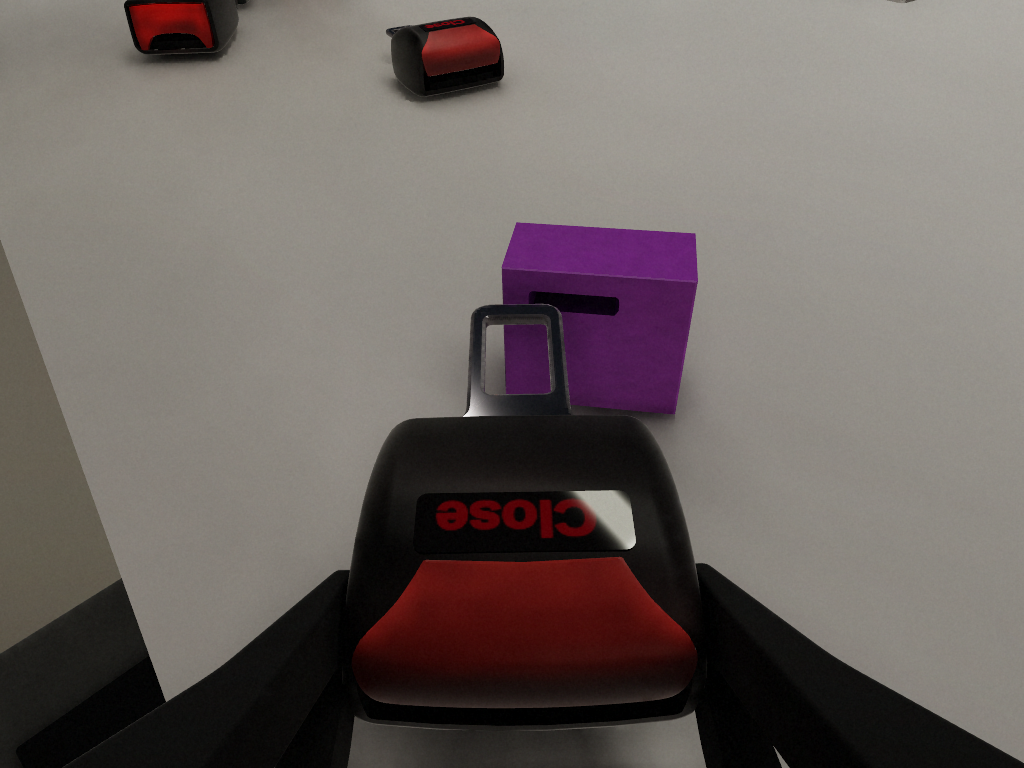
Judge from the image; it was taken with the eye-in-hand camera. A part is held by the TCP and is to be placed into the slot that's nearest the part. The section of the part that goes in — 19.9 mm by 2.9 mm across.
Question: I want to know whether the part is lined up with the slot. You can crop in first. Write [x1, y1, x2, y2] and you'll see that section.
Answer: [260, 190, 740, 670]
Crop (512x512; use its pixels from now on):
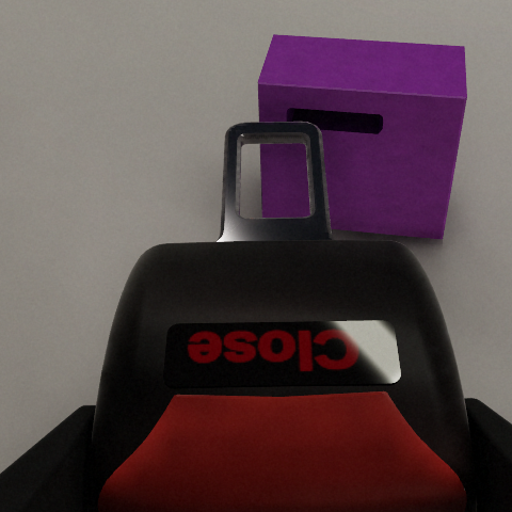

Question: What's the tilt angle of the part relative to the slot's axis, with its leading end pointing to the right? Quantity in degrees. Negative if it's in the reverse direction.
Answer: -10

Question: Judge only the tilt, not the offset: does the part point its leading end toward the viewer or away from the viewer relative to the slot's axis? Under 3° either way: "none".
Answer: none

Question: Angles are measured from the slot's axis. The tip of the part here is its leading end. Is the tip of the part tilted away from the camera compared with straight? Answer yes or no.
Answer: no

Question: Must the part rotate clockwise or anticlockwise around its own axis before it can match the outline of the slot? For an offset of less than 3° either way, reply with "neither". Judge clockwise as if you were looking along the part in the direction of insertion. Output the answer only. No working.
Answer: neither

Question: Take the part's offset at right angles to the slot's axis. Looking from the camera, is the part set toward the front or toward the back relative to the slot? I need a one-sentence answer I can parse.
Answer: It is set toward the front.

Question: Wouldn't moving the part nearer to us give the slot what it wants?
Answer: No
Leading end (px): (273, 125)
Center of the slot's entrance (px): (334, 121)
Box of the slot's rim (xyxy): [286, 107, 383, 134]
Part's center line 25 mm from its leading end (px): (275, 210)
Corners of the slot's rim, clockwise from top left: (286, 107), (383, 114), (382, 134), (286, 127)
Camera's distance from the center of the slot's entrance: 18.3 cm
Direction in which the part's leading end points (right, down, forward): [-0.01, -0.70, 0.71]
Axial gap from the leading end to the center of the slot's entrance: 18 mm
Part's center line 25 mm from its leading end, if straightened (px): (251, 202)
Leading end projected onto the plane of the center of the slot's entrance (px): (286, 79)
